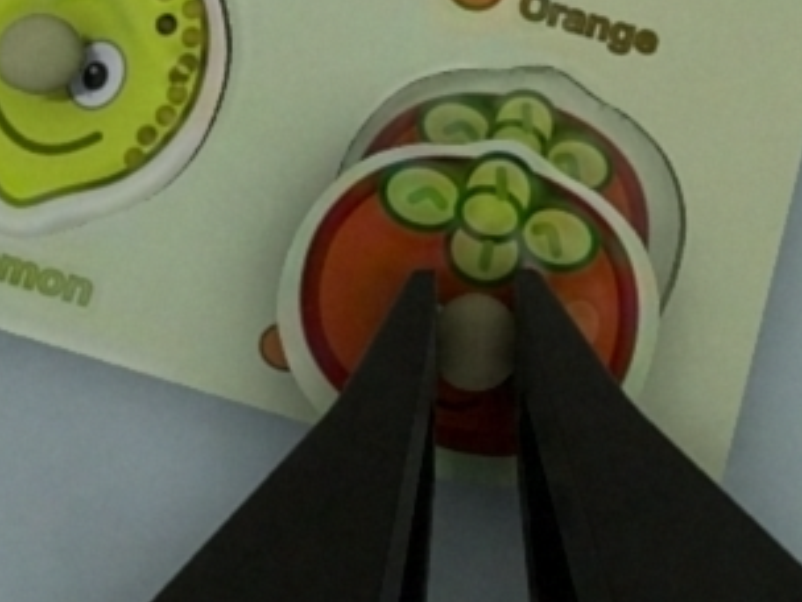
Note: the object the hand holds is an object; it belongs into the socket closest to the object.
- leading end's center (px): [467, 300]
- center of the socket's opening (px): [507, 224]
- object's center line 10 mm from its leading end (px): [468, 316]
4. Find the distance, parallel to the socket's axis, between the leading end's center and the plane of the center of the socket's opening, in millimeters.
Can't tell exactly from nearly end-on: probably 0 to 14 mm. A look from the side would settle it.
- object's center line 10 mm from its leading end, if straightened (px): [469, 316]
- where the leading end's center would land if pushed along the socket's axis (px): [467, 292]
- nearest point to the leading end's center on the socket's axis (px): [509, 229]
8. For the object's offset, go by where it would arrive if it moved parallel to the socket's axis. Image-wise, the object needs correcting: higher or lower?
Higher
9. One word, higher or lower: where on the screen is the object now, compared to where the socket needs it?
lower
